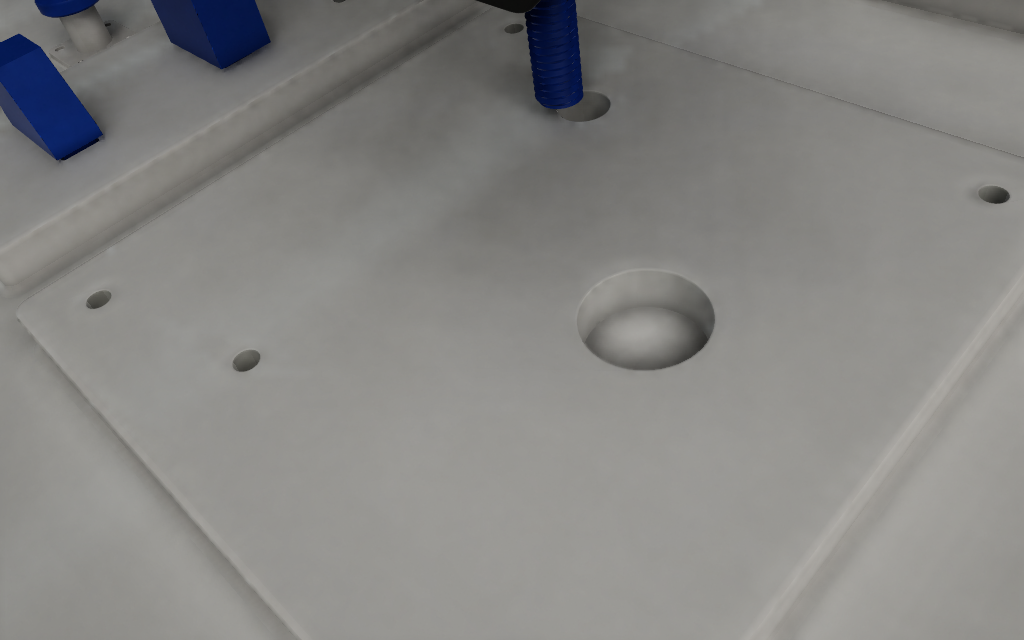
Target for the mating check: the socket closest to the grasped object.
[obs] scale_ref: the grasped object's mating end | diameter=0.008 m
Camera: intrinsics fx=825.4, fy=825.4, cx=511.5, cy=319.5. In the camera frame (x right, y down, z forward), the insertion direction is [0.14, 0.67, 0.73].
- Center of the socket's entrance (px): (583, 105)
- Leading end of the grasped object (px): (559, 96)
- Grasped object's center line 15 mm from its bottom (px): (550, 11)
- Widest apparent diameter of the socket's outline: 53 px
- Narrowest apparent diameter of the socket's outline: 29 px
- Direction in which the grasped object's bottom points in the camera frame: [0.13, 0.68, 0.72]
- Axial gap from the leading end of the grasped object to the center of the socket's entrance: 2.3 mm
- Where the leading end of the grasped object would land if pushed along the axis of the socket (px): (560, 107)
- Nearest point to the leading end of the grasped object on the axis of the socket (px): (582, 93)
